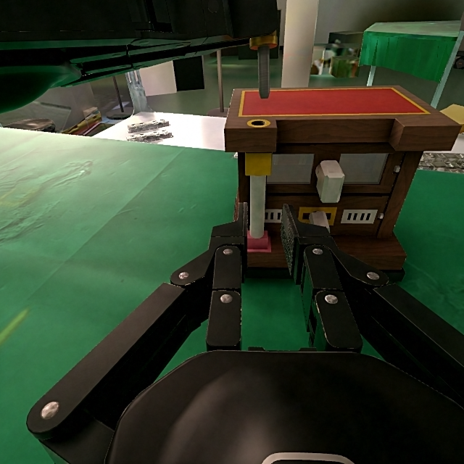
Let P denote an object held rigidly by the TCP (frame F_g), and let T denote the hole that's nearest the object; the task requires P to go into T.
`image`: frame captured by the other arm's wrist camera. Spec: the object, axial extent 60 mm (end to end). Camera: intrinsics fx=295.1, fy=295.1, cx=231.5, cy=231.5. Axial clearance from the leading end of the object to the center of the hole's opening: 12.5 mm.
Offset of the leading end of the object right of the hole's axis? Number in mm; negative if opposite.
+3
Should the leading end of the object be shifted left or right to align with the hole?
left
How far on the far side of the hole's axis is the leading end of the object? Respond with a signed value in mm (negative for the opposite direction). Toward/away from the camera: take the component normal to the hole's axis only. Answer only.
+2
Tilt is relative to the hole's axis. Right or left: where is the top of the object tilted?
left
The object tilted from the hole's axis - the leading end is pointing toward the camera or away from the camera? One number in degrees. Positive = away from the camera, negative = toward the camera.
-16
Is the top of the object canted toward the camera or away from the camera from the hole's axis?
away
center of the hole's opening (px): (258, 123)
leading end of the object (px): (264, 98)
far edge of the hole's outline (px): (258, 120)
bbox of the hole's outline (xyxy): [252, 120, 265, 125]
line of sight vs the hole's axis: 72°
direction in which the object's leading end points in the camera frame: [0.06, 0.92, 0.38]
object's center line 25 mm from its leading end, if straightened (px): (266, 44)
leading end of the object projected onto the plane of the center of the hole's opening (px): (263, 122)
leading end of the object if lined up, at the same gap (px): (259, 99)
